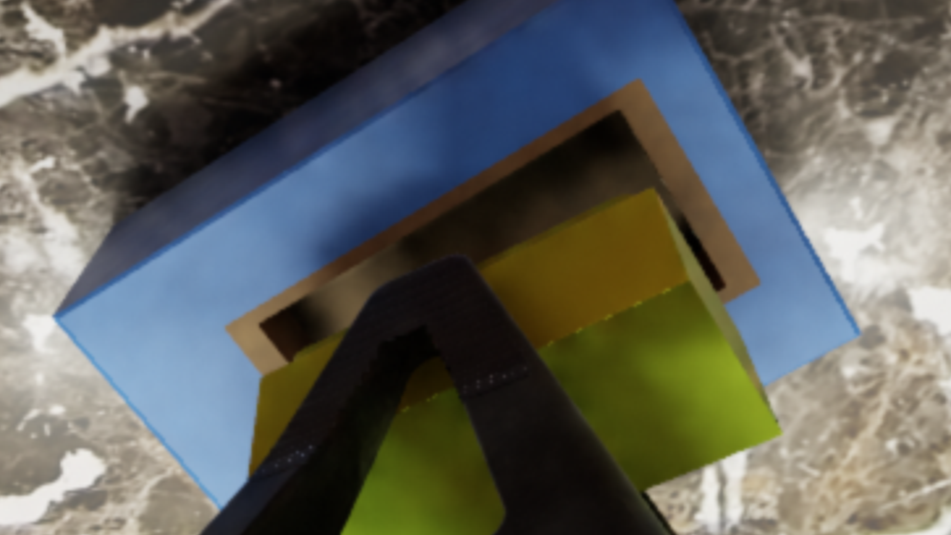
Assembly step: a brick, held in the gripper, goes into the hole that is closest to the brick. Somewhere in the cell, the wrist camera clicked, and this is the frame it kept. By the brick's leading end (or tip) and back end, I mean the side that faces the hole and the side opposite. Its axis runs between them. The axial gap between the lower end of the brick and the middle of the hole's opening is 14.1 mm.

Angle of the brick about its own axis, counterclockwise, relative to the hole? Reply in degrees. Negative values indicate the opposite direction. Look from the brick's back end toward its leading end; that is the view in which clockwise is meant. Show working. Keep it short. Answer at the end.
Across its leading end, its midline runs from (333, 407) to (674, 249)
Matched to the hole, that would run from (336, 410) to (672, 246)
So it's rolled about 1° clockwise
Answer: -1

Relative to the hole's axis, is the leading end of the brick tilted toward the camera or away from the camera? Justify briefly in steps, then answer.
If it were straight, the brick would be seen about 30° from end-on
It's seen about 44° from end-on
Its back end leans 44 - 30 = 14° away from the camera, so its leading end points toward the camera
Answer: toward

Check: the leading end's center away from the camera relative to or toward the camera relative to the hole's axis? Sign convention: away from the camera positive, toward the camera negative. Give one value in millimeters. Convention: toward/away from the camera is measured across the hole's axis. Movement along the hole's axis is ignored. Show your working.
Leading end at (495, 332), hole at (491, 305)
Gap along the axis ≈ 14.1 mm
Pushed straight in, it lands at (488, 288)
Its miss has a component of 17.3 px toward the camera
Scale that way ≈ 5.46 px/mm
Offset = 17.3 / 5.46 = 3.2 mm
Answer: -3.2

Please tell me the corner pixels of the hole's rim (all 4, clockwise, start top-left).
(257, 324), (619, 108), (727, 286), (379, 478)

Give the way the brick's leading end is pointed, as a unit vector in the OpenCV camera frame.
[-0.04, -0.55, 0.84]

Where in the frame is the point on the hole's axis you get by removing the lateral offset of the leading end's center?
(498, 350)

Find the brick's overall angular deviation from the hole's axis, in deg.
14 degrees
